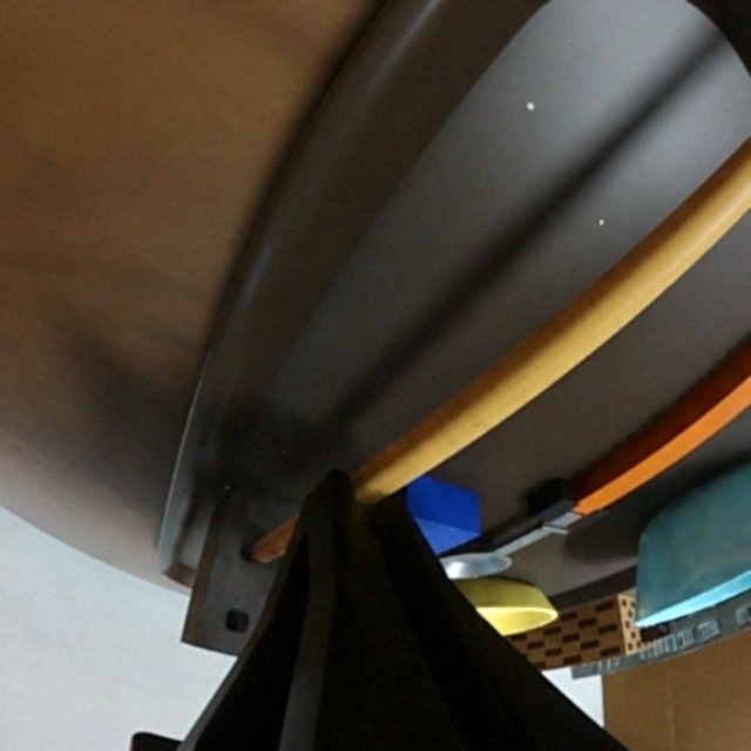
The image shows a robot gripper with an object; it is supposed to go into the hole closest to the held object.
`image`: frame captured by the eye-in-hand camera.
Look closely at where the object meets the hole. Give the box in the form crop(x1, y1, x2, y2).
crop(200, 510, 320, 630)
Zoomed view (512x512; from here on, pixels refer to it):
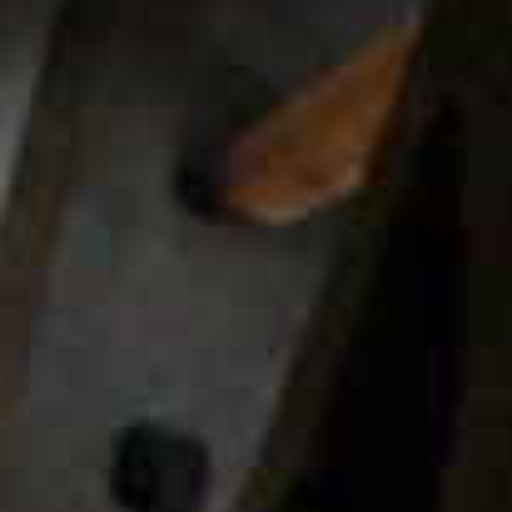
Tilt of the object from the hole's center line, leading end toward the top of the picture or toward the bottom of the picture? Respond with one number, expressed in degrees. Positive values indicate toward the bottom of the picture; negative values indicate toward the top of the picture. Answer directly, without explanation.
1
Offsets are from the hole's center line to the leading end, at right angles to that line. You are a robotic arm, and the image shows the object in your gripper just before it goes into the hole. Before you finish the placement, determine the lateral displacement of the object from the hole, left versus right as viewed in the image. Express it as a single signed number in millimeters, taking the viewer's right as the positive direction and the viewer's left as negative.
+3 mm
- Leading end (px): [260, 181]
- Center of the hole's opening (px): [219, 177]
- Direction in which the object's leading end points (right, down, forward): [-0.56, 0.57, 0.60]
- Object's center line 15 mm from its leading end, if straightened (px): [323, 144]
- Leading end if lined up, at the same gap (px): [221, 175]
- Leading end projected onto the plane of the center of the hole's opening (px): [258, 182]
